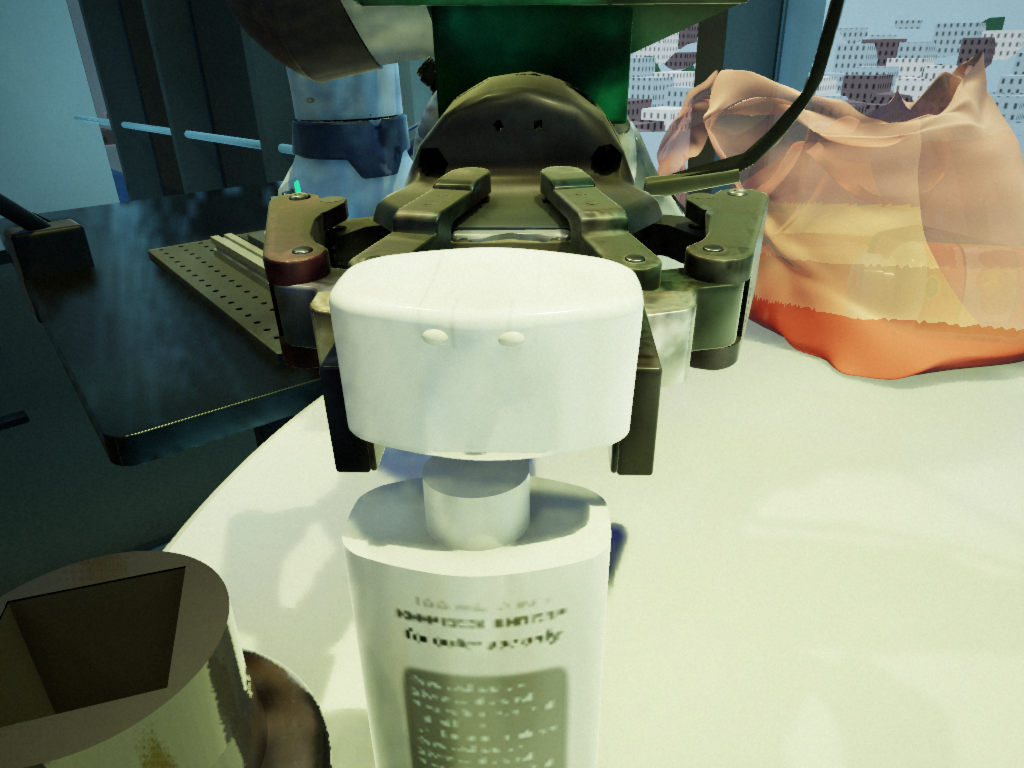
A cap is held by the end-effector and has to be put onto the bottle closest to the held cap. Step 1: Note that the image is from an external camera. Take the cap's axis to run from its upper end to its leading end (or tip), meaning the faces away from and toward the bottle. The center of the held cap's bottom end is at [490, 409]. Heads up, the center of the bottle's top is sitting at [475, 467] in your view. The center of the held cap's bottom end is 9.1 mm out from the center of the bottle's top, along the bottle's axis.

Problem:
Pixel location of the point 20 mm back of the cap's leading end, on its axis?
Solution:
[487, 297]
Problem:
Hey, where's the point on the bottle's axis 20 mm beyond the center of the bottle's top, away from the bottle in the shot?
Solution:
[471, 358]
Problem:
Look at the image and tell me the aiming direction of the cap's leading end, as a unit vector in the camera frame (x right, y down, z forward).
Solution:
[0.01, 0.88, 0.48]
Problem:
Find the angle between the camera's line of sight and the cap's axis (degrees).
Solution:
59.1 degrees
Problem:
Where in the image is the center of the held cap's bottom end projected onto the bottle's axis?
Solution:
[473, 420]
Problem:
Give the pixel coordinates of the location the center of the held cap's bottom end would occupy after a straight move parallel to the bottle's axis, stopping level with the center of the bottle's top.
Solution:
[491, 455]
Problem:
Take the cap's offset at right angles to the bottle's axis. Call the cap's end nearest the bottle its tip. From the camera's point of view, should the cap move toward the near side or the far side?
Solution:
Toward the near side.
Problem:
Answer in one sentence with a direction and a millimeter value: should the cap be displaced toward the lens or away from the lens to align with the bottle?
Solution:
It should be displaced 3.5 mm toward the lens.
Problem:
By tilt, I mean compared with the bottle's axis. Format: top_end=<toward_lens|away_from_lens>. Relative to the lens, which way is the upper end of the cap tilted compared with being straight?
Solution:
top_end=toward_lens
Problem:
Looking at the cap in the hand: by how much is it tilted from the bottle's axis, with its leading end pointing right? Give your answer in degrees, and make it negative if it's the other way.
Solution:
-0.3
